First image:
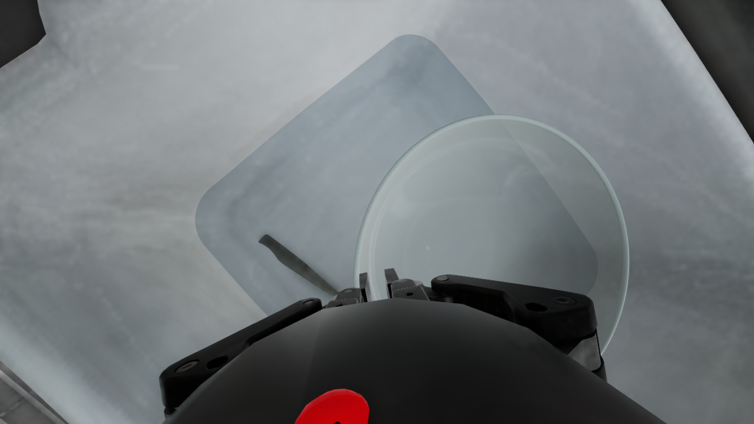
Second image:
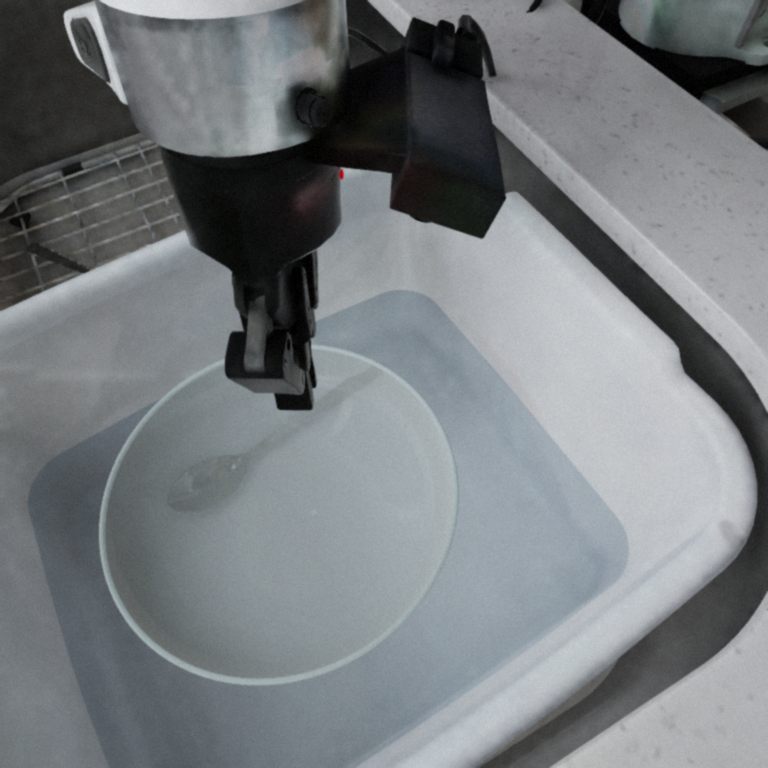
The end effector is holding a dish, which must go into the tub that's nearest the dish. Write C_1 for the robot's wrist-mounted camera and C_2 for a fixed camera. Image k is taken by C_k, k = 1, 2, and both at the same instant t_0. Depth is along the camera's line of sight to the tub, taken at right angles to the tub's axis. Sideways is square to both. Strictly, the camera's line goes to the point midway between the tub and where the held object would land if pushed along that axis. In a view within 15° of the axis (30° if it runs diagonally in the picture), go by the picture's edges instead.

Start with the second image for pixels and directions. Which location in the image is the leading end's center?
[301, 533]
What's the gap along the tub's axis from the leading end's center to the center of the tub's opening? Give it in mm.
3.3 mm
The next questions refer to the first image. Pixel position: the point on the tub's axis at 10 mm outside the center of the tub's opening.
[438, 250]
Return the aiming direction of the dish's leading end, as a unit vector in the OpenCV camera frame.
[-0.19, -0.01, 0.98]
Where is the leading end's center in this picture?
[453, 250]
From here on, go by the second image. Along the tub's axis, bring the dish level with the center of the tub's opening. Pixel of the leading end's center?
[302, 535]
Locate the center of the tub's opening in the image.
[311, 510]
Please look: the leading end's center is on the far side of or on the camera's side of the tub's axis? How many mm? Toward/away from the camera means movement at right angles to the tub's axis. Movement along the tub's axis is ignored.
Camera's side, 12.3 mm
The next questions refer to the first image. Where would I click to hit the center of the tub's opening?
[433, 248]
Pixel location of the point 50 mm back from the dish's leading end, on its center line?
[490, 263]
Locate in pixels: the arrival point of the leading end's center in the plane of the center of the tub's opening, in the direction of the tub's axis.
[451, 250]
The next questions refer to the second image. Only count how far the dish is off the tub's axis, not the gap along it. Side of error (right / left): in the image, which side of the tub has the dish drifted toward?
Left
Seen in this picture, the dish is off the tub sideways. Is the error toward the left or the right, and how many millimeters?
Toward the left, 11.0 mm
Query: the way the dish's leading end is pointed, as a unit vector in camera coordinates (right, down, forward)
[0.07, 0.53, 0.84]
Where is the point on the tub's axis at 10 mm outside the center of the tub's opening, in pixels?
[308, 503]
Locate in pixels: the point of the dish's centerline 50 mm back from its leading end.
[284, 501]
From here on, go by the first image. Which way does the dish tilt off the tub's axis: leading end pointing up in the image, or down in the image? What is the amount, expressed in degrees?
Up, 1 deg
